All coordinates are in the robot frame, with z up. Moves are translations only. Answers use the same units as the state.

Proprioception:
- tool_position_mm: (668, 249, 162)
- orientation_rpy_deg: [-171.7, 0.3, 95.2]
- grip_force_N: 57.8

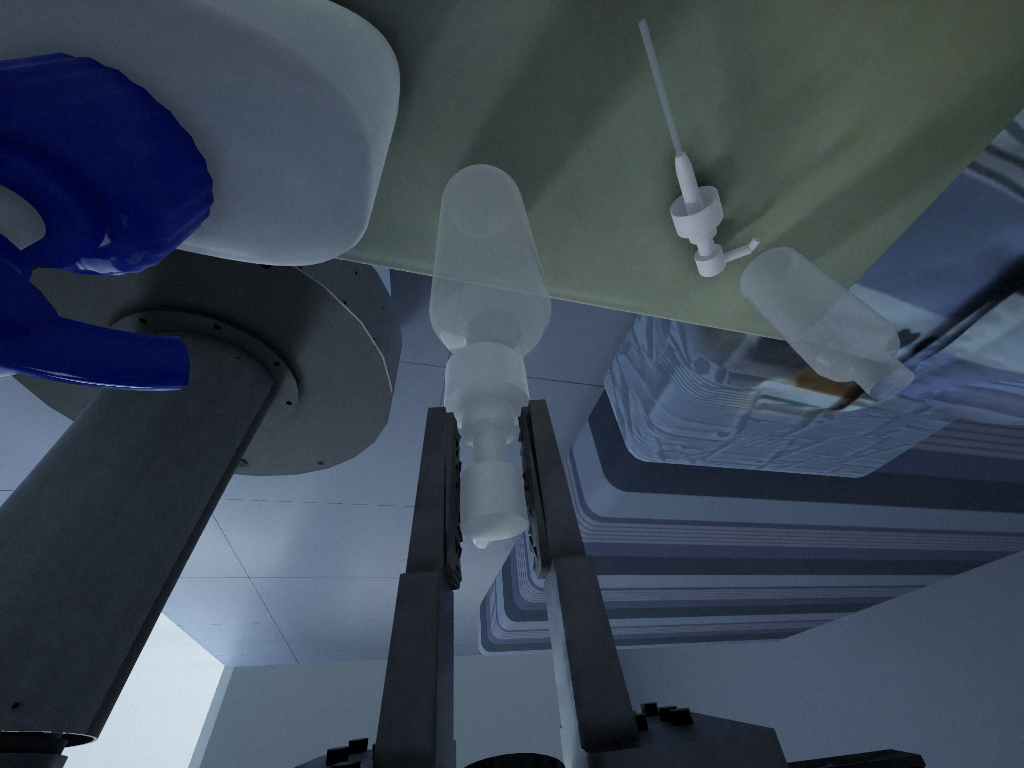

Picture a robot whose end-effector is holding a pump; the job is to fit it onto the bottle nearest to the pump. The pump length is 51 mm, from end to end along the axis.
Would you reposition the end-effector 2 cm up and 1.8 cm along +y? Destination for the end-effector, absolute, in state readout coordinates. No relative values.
(668, 267, 182)

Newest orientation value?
[-171.7, 0.3, 95.2]
